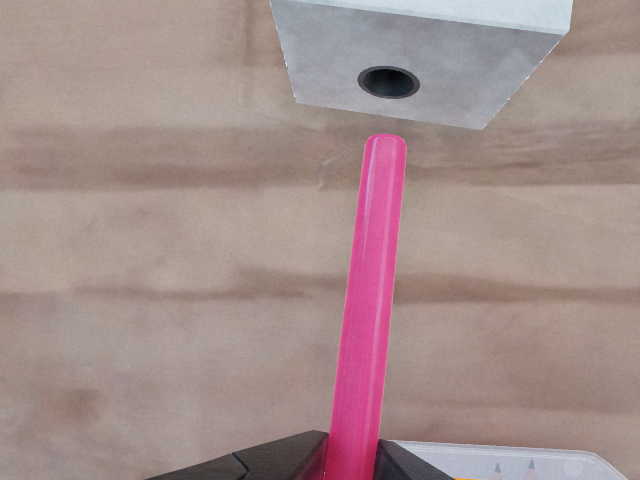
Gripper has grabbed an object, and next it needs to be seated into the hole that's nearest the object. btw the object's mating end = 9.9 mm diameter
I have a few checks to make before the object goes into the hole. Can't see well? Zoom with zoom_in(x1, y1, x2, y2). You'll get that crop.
zoom_in(230, 30, 540, 340)
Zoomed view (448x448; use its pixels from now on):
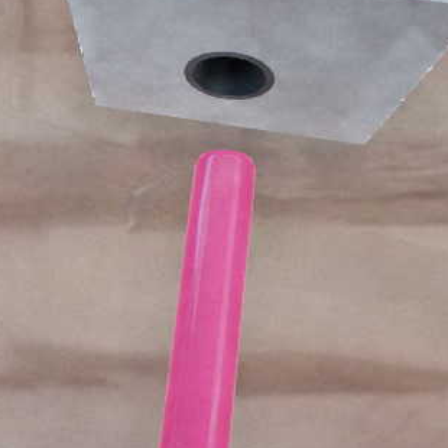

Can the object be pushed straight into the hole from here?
Not yet. Swing the object's tail end 3° left, pivoting on its leading end. Move the object 1.8 mm left and 0.9 mm away from the camera. Then guide it straight in.
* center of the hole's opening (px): (228, 77)
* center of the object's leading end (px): (225, 159)
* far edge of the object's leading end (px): (223, 170)
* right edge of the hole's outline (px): (266, 82)
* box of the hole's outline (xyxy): [191, 56, 266, 96]
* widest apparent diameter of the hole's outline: 75 px
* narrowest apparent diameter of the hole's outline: 39 px
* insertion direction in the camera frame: [0.18, -0.98, 0.11]
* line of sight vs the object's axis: 69°
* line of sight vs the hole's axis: 61°
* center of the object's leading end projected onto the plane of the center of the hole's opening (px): (240, 76)
